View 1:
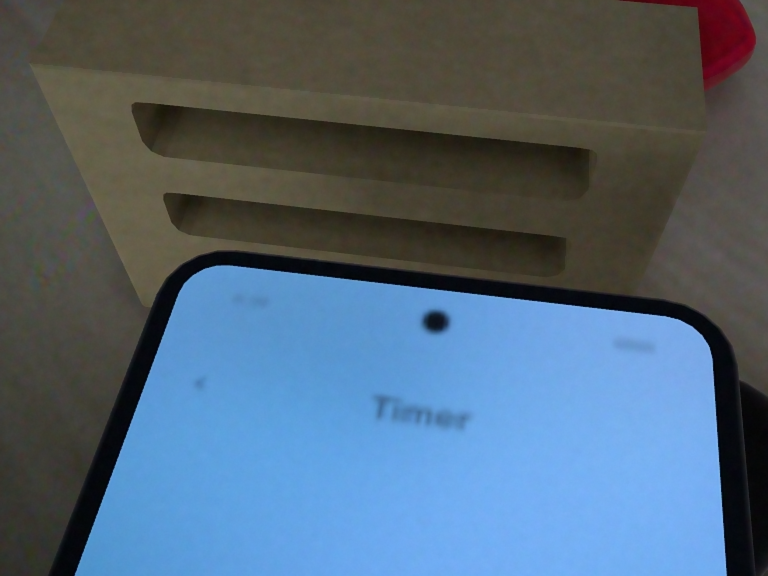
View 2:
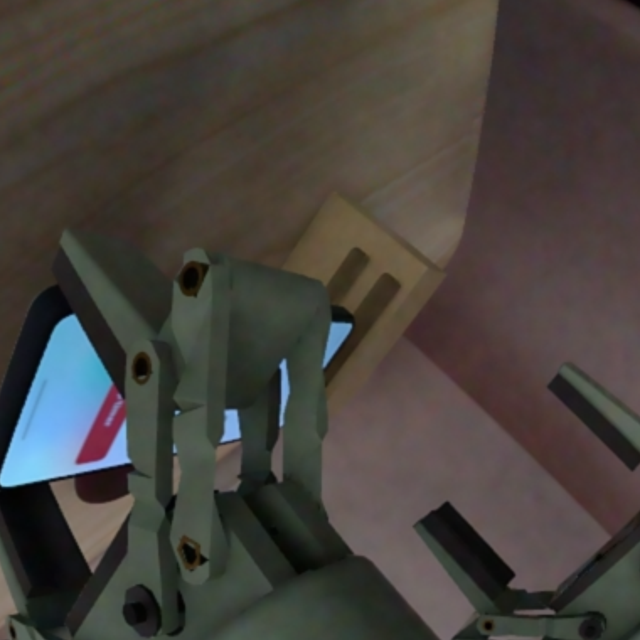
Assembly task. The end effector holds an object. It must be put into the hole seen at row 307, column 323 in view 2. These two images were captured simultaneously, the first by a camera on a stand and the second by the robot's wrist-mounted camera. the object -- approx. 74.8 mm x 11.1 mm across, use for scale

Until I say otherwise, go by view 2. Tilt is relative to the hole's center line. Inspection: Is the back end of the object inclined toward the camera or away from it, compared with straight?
The back end is inclined 2° toward the camera.
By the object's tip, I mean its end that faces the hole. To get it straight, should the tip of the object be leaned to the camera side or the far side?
Lean it 2° to the camera side.
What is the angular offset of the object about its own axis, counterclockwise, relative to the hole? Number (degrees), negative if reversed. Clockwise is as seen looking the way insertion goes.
1
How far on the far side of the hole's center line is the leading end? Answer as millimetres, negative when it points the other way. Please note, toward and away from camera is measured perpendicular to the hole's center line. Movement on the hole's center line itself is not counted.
-13.1
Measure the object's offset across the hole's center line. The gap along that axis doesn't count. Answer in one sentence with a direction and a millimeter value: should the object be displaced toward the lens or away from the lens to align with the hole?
It should be displaced 13.1 mm away from the lens.
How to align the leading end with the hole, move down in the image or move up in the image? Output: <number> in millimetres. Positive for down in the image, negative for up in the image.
-33.1
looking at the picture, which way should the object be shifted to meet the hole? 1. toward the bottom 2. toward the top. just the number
2
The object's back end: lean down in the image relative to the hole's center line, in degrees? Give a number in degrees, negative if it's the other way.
0
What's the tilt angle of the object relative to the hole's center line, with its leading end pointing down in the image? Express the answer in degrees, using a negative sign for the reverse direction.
0
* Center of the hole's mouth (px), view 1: (363, 235)
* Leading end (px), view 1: (443, 290)
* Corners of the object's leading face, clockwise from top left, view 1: (202, 241), (703, 298), (682, 340), (216, 284)
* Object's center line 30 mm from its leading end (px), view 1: (411, 499)
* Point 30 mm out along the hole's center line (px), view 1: (334, 375)
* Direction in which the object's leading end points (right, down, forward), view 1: [0.16, -0.81, 0.56]
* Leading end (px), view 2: (312, 371)
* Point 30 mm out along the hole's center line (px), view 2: (292, 304)
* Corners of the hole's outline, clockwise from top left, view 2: (354, 244), (371, 258), (294, 367), (280, 352)
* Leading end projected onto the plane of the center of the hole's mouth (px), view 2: (343, 368)
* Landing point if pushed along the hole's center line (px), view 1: (465, 128)
